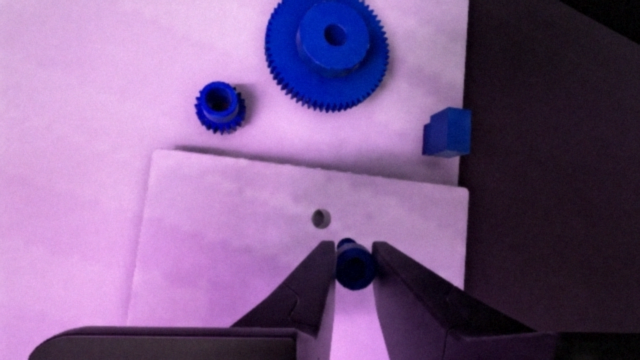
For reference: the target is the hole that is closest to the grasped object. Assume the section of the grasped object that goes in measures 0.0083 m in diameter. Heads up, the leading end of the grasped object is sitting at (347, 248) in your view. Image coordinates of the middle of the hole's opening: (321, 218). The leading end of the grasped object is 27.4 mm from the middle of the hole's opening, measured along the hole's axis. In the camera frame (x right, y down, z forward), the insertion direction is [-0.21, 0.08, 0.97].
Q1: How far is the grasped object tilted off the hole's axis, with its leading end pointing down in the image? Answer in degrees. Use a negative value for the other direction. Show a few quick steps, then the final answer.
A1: Leading end at (347, 248)
20 mm back along its center line: (352, 261)
If it were straight, that would be at (365, 255)
The difference has a component of 6.2 px down in the image
At about 3.17 px/mm, that's 6.2 / 3.17 = 2.0 mm
Its rear end leans asin(2.0 / 20) = 6° that way, so its leading end points up in the image
Answer: -6
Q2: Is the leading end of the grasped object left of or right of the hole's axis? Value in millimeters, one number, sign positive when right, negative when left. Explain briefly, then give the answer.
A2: Leading end at (347, 248), hole at (321, 218)
Gap along the axis ≈ 27.4 mm
Pushed straight in, it lands at (329, 241)
Its miss has a component of 8.1 px right
Scale that way ≈ 2.14 px/mm
Offset = 8.1 / 2.14 = 3.8 mm
Answer: 3.8
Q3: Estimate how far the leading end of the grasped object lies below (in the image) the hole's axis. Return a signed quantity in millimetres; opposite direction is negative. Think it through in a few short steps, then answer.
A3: Leading end at (347, 248), hole at (321, 218)
Gap along the axis ≈ 27.4 mm
Pushed straight in, it lands at (329, 241)
Its miss has a component of 23.1 px down in the image
Scale that way ≈ 2.22 px/mm
Offset = 23.1 / 2.22 = 10.4 mm
Answer: 10.4
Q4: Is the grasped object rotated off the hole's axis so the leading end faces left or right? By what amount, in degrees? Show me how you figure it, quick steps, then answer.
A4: Leading end at (347, 248)
20 mm back along its center line: (352, 261)
If it were straight, that would be at (365, 255)
The difference has a component of 12.8 px left
At about 2.97 px/mm, that's 12.8 / 2.97 = 4.3 mm
Its rear end leans asin(4.3 / 20) = 12° that way, so its leading end points right
Answer: Right, 12°
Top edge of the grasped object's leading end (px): (347, 237)
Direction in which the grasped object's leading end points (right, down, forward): [0.00, -0.01, 1.00]
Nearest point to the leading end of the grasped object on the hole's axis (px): (337, 220)
